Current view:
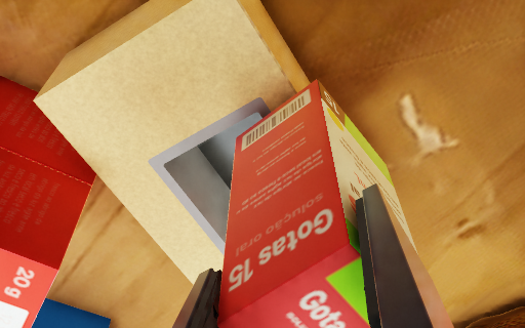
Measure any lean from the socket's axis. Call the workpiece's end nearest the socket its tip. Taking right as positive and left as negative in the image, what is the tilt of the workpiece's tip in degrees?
1.8°
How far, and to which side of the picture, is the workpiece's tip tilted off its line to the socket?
1.8° to the right
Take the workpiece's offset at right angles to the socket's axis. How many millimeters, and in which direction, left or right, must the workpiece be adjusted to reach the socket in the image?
24 mm, left
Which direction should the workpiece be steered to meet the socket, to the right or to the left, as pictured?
It should be steered to the left.
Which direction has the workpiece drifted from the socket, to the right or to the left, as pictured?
It has drifted to the right.
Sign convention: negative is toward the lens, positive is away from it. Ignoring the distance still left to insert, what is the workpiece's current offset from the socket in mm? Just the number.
-12
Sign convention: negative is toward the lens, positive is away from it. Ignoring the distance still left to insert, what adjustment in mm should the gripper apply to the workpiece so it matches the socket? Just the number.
12
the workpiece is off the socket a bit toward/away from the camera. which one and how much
toward, 12 mm
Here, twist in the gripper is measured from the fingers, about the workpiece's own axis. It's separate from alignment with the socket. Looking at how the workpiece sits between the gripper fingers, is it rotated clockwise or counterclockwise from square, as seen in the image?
Counterclockwise
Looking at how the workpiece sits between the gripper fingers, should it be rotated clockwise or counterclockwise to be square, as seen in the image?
Clockwise
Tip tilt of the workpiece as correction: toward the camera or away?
As correction, the tip should be tilted 1.9° toward the camera.
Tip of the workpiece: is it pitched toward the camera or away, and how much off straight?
Away, 1.9°
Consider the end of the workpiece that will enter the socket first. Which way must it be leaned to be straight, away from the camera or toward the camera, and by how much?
Toward the camera, 1.9°
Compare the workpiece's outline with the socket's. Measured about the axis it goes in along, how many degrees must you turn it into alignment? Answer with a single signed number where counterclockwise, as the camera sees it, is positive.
-7.5 degrees
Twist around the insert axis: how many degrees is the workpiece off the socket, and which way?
7.5°, counterclockwise
